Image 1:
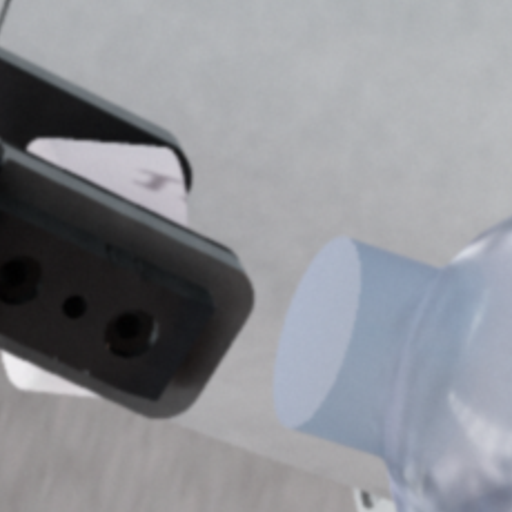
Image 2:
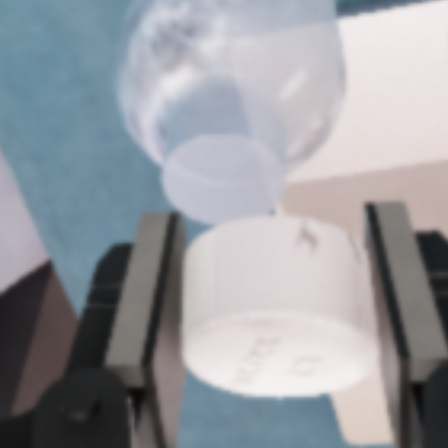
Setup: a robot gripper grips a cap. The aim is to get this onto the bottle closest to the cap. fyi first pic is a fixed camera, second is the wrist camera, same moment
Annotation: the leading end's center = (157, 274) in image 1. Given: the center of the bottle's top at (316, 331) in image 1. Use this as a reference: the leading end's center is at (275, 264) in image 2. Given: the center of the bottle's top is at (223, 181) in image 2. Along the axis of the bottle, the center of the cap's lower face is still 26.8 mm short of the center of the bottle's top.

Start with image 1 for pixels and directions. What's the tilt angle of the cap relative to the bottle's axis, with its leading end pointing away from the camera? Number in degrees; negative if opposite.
-4
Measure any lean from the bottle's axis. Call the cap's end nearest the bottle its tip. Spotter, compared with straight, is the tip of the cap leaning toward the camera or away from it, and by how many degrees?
Toward the camera, 4°
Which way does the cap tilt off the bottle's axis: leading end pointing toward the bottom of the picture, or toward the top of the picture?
up
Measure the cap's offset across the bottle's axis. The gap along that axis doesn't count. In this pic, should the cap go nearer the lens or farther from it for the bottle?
Farther
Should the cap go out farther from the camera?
Yes
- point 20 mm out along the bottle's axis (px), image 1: (176, 288)
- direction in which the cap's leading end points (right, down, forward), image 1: [0.95, 0.09, 0.31]
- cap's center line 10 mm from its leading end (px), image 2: (277, 319)
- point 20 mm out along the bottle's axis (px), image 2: (219, 255)
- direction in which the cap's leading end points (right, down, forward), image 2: [0.04, -0.71, 0.70]
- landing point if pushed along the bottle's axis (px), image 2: (273, 161)
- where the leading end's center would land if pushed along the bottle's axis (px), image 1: (348, 332)
